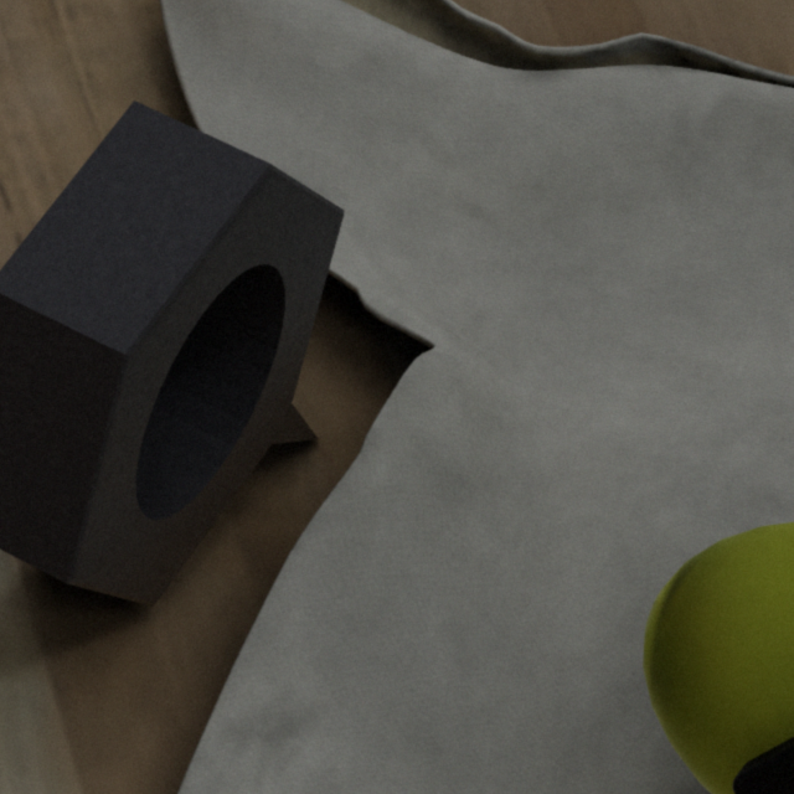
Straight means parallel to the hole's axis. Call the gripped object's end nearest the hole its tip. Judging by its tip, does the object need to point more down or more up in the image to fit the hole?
up
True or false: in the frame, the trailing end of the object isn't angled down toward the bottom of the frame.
True
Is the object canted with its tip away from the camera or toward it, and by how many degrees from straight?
Tip away from the camera, 3.4°
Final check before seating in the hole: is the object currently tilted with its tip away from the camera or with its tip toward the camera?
It is tilted with its tip 3.4° away from the camera.
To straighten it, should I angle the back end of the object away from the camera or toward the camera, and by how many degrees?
Away from the camera, 3.4 degrees
